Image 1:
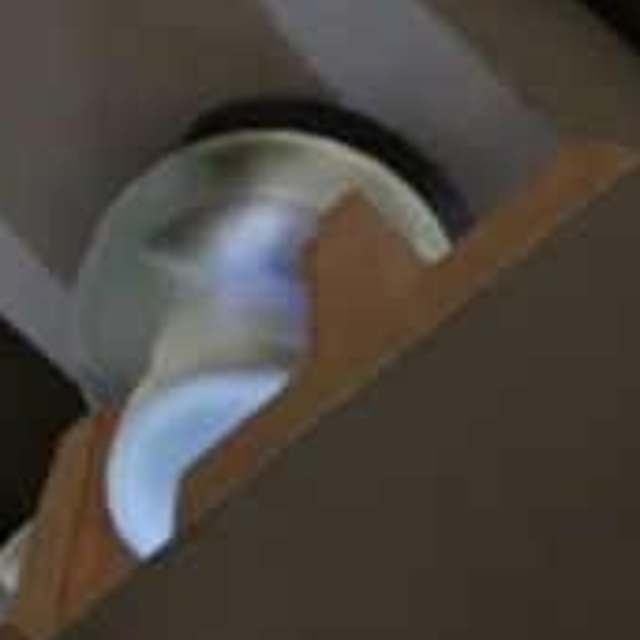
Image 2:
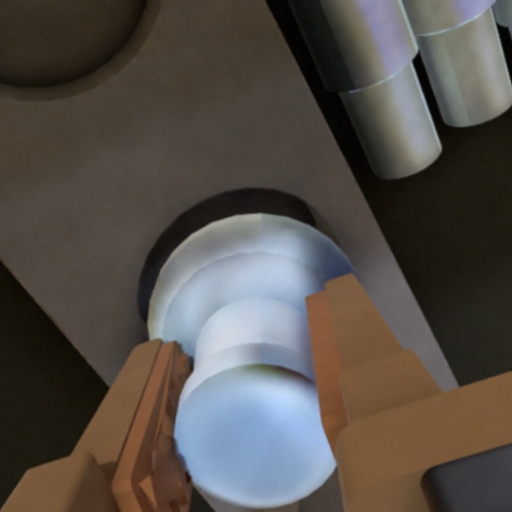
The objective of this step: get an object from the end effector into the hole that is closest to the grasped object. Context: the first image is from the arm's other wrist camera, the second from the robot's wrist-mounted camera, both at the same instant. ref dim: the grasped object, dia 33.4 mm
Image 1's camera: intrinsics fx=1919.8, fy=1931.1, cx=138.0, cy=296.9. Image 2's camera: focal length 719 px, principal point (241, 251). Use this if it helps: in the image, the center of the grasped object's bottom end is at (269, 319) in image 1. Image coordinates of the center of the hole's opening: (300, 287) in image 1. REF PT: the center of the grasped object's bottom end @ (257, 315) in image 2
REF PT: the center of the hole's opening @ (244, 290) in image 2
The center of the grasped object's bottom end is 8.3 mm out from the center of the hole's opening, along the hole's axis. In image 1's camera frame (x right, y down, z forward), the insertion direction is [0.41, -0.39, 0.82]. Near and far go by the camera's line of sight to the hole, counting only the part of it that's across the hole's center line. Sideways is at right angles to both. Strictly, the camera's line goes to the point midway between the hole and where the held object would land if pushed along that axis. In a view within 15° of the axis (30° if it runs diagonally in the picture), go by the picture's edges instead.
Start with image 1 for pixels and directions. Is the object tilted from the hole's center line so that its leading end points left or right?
left
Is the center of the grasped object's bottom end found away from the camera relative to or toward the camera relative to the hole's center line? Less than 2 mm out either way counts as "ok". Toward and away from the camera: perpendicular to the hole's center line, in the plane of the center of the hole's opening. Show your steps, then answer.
Image 1: leading end at (269, 319), hole at (300, 287)
Image 2: leading end at (257, 315), hole at (244, 290)
Let g be the gap along the axis, d the offset away from image 1's camera, and s the offset to the right in image 1
s ≈ -0.1 mm
In image 1 it looks 3.8 mm out along the axis: 0.51 g + 0.86 d = 3.8
In image 2 it looks -0.5 mm across the axis (right is positive): 1.0 d + 0.02 s = -0.5
Solving: g = 8.3 mm, d = -0.5 mm
Final answer: ok
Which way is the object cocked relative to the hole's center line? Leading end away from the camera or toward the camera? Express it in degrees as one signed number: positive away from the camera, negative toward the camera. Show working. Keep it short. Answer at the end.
Leading end at (269, 319)
10 mm back along its center line: (262, 364)
If it were straight, that would be at (225, 368)
The difference has a component of 24.1 px toward the camera
At about 10.16 px/mm, that's 24.1 / 10.16 = 2.4 mm
Its back end leans asin(2.4 / 10) = 14° that way, so its leading end points away from the camera
Final answer: +14
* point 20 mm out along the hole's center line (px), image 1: (215, 381)
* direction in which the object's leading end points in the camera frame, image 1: [0.12, -0.35, 0.93]
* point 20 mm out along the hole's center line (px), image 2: (285, 350)
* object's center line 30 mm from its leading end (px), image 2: (258, 424)
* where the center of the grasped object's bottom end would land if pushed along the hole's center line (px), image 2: (242, 293)
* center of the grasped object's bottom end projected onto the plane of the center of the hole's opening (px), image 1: (302, 282)
